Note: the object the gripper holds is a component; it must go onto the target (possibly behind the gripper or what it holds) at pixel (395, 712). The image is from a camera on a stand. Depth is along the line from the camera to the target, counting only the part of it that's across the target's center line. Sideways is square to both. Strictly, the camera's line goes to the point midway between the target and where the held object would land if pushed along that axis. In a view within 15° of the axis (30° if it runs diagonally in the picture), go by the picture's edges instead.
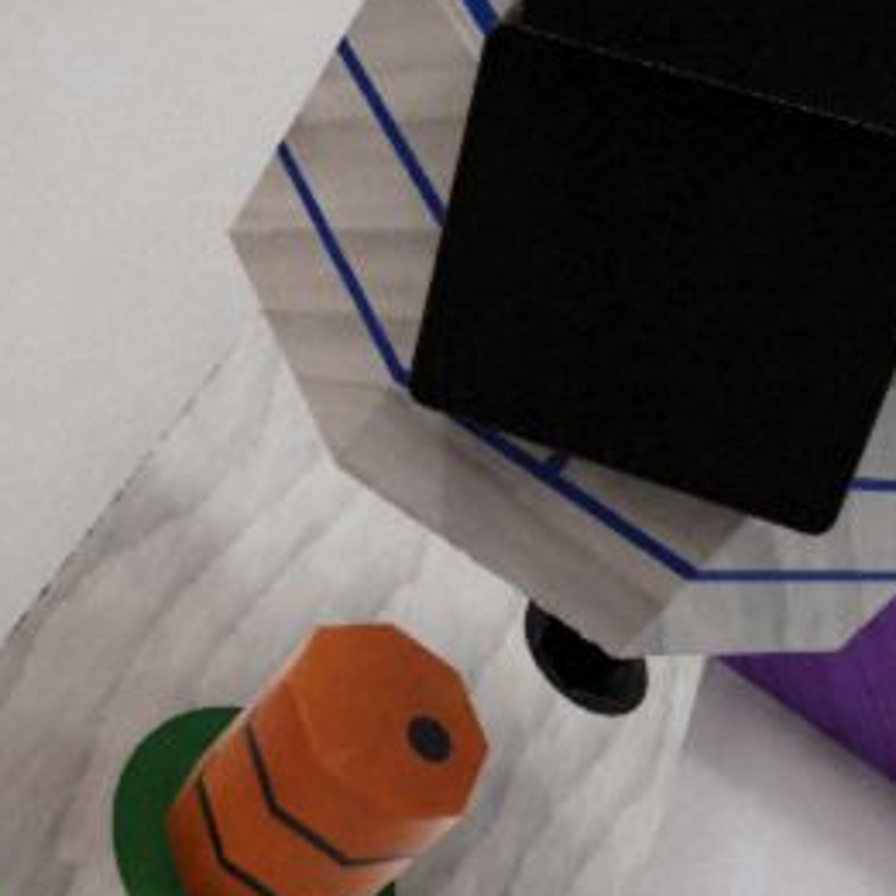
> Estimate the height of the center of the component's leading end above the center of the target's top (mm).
33.0

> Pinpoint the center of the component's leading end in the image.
(560, 373)

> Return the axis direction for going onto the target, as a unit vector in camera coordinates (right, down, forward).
[-0.47, 0.64, 0.61]

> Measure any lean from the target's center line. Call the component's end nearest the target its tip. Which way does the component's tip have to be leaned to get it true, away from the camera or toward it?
Away

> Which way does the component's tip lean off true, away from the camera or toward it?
Toward

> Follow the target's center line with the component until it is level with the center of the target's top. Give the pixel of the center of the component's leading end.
(291, 676)

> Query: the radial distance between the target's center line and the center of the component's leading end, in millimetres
8.0
